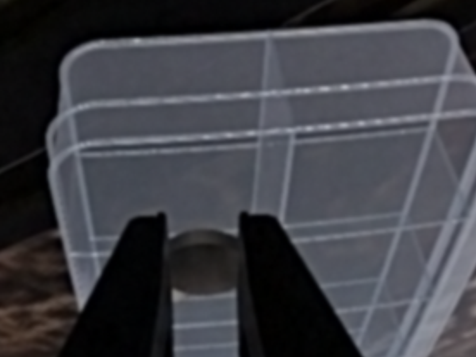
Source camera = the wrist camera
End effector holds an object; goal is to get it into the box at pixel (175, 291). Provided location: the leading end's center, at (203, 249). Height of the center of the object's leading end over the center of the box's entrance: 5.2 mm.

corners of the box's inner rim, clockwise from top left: (71, 255), (274, 244), (264, 319), (89, 329)
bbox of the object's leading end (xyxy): [159, 221, 247, 274]
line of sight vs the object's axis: 52 deg
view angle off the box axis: 60 deg
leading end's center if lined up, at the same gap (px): (177, 319)
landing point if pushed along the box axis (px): (200, 218)
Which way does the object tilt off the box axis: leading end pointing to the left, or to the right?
right
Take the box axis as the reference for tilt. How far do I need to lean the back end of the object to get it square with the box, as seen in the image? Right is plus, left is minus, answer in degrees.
4°
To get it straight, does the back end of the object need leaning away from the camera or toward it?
Away from the camera
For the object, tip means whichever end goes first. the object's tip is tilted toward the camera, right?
no
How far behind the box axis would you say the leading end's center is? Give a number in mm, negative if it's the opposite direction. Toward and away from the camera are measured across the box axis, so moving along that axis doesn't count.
-19.9
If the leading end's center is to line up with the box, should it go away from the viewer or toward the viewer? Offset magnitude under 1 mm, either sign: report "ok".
away
